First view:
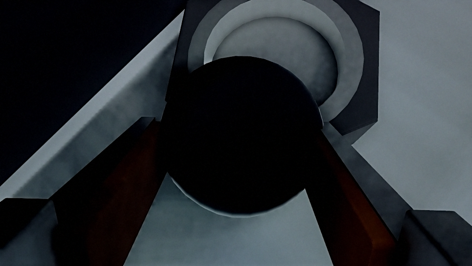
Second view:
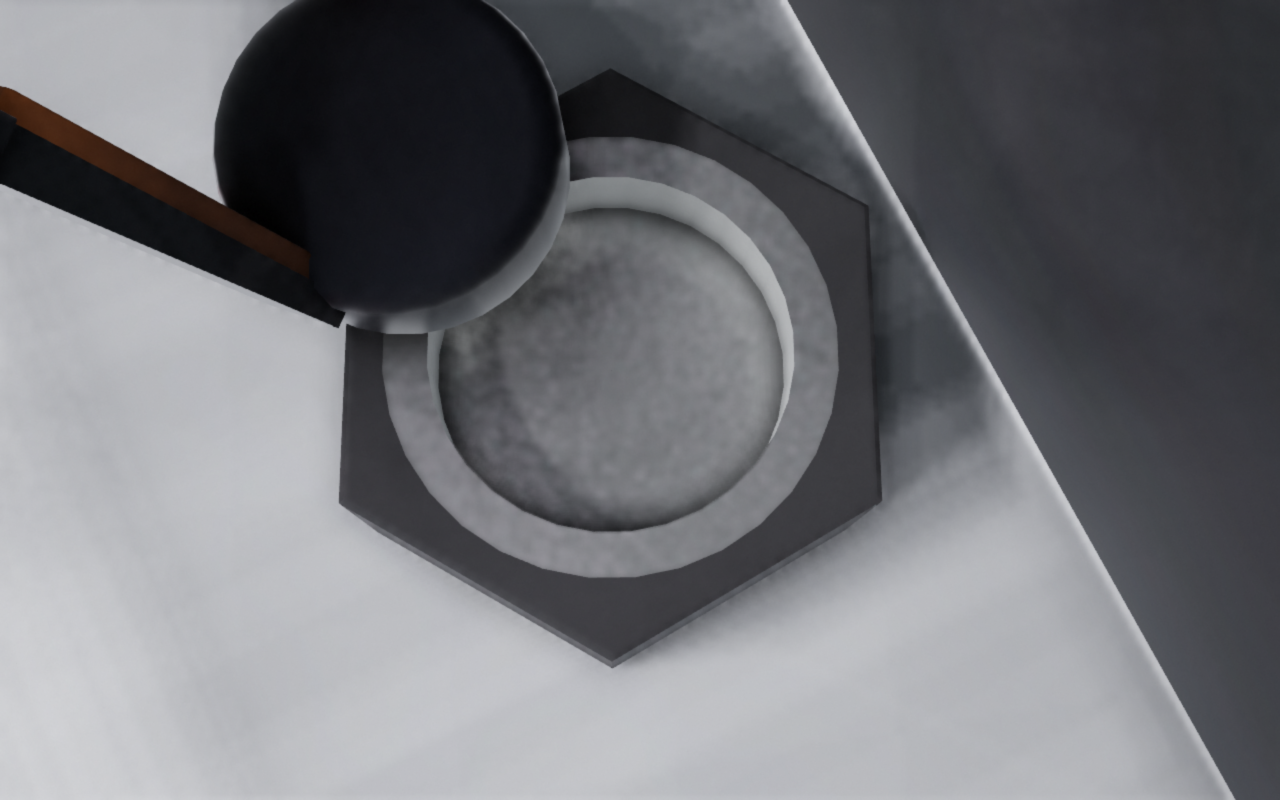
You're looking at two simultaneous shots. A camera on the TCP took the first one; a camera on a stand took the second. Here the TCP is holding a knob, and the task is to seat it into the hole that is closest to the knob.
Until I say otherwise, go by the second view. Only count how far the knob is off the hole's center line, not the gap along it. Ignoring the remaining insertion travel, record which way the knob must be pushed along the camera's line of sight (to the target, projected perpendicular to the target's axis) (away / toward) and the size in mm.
Toward, 28.9 mm

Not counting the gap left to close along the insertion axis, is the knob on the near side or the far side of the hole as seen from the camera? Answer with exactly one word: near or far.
far

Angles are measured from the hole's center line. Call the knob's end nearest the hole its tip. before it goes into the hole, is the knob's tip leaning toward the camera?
no

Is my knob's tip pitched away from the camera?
Yes.

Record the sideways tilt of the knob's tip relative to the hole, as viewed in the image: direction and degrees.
Right, 2.8°

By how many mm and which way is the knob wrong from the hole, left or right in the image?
21.1 mm left
